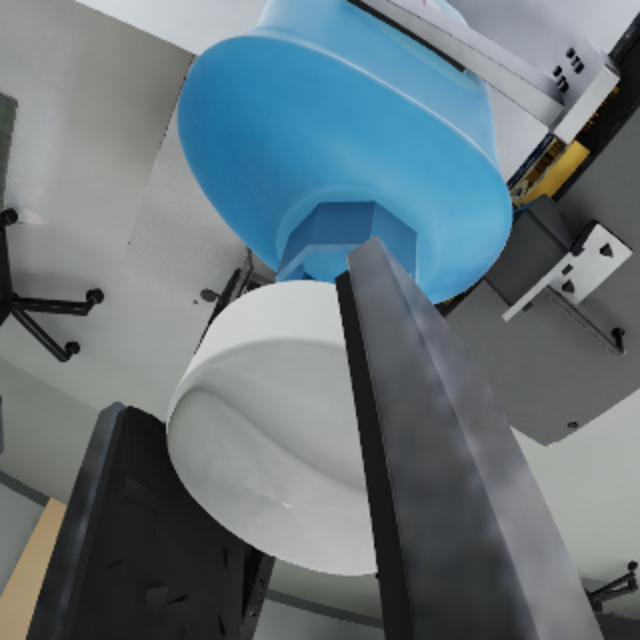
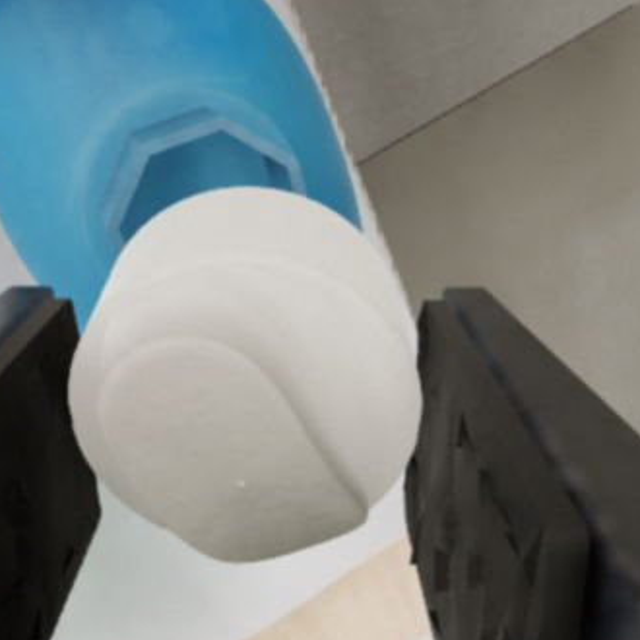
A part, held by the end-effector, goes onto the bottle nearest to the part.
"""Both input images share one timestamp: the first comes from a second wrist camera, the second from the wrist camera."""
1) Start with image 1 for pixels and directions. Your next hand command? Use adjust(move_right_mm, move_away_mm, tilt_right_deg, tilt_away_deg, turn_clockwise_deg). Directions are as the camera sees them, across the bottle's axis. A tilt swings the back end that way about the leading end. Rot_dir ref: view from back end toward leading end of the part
adjust(3.6, 4.6, -4, 18, 0)
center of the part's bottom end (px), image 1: [306, 378]
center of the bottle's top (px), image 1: [346, 298]
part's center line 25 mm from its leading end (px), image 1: [286, 510]
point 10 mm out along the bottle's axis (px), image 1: [338, 340]
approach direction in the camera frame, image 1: [0.25, -0.59, 0.77]
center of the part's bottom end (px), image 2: [252, 338]
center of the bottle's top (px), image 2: [215, 234]
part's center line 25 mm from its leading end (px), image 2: [240, 487]
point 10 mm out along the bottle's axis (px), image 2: [232, 253]
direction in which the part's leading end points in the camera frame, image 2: [0.01, -0.67, 0.74]
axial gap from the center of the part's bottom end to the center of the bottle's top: 22.3 mm
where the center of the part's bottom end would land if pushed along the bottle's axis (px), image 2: [212, 281]
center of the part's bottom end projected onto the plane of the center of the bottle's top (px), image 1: [330, 275]
